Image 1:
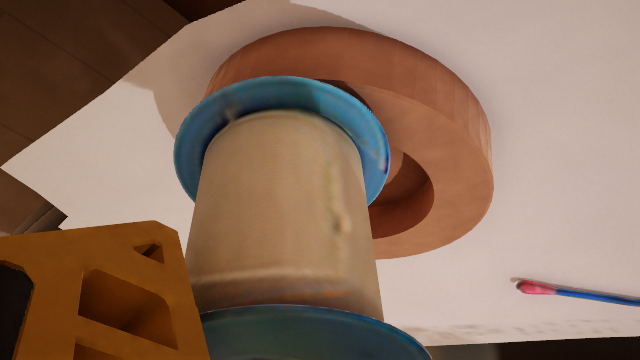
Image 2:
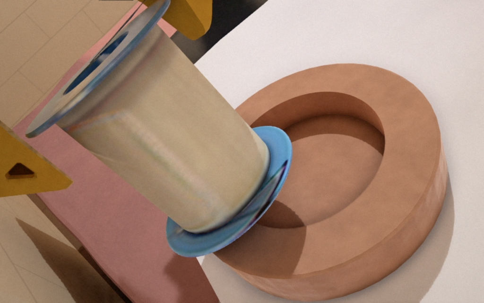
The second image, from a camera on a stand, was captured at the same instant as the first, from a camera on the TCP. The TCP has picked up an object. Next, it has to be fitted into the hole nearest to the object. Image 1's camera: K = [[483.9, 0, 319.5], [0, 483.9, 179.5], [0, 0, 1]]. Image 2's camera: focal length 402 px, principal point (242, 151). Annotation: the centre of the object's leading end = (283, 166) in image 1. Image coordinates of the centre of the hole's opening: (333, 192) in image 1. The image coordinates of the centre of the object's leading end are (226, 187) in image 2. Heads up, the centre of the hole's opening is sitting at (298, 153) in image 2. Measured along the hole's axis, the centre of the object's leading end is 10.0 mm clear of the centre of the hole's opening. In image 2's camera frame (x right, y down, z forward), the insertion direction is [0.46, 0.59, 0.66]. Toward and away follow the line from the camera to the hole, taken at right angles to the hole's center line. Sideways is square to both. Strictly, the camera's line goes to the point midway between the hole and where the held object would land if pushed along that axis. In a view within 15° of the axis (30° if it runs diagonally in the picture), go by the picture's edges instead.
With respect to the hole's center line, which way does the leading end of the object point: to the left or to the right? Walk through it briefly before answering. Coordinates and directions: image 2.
Leading end at (226, 187)
50 mm back along its center line: (116, 82)
If it were straight, that would be at (134, 85)
The difference has a component of 17.9 px to the left
At about 3.62 px/mm, that's 17.9 / 3.62 = 4.9 mm
Its tail end leans asin(4.9 / 50) = 6° that way, so its leading end points to the right
=> Right
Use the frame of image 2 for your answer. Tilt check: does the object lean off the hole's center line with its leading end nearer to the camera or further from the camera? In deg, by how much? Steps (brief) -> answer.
If it were straight, the object would be seen about 46° from end-on
It's seen about 61° from end-on
Its tail end leans 61 - 46 = 15° further from the camera, so its leading end points nearer to the camera
=> Nearer, 15 deg
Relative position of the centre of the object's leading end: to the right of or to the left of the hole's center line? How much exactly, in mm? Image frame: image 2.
Left, 27.6 mm
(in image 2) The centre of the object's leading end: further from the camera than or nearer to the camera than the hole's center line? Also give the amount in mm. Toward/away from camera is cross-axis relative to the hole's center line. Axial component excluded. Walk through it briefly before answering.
Image 2: leading end at (226, 187), hole at (298, 153)
Image 1: leading end at (283, 166), hole at (333, 192)
Let g be the gap along the axis, d the offset away from image 2's camera, and s the offset to the right in image 2
s ≈ -27.6 mm
In image 2 it looks 2.8 mm out along the axis: 0.69 g + 0.71 d + 0.1 s = 2.8
In image 1 it looks -4.6 mm out along the axis: 0.84 g - 0.24 d + 0.49 s = -4.6
Solving: g = 10.1 mm, d = -2.0 mm
=> Nearer, 2.0 mm
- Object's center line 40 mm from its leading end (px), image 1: (280, 303)
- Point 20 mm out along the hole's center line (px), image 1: (324, 250)
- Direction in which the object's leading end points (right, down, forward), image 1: [-0.04, -0.70, 0.71]
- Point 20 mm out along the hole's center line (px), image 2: (276, 117)
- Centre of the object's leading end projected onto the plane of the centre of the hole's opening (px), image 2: (240, 202)
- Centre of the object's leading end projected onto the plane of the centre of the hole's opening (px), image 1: (290, 136)
